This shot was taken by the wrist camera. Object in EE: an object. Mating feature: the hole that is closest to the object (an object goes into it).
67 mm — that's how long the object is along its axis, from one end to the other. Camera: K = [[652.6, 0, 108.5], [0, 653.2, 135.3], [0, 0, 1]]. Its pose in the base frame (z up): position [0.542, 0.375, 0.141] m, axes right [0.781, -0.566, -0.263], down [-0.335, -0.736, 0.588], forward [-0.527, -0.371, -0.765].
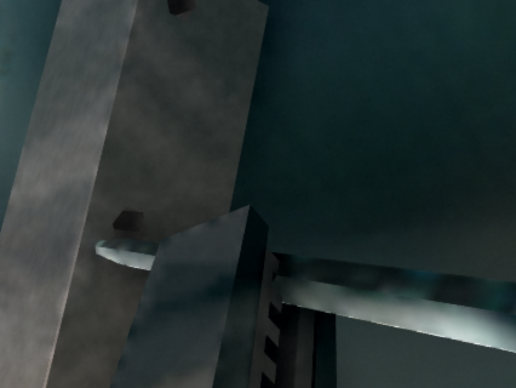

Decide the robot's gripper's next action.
Move the object 3.8 mm up in the image and 6.1 mm away from the camera. Then slide it straight in.

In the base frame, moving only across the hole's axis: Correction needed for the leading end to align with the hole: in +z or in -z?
-z

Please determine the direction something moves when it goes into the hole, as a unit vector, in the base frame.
[-0.87, -0.08, -0.49]
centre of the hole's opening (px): (130, 228)
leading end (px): (101, 248)
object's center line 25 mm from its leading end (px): (197, 263)
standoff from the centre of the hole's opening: 1.6 mm
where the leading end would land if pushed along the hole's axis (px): (96, 247)
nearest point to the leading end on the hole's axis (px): (135, 228)
